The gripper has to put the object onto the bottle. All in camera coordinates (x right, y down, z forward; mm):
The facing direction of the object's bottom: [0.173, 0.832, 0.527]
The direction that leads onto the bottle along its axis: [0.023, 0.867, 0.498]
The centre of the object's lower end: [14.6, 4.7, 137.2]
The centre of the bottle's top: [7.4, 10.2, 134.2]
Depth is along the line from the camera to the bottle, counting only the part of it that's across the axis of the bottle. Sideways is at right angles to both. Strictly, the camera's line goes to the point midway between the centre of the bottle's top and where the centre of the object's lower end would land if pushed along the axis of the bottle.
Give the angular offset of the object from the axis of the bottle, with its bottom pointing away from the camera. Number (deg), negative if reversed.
3.2

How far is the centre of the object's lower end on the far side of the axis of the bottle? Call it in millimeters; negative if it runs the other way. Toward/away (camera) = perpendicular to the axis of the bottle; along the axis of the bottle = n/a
6.0

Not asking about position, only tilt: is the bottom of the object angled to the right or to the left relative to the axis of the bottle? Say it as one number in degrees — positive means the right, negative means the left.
8.4

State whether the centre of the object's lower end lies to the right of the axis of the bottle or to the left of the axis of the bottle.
Right
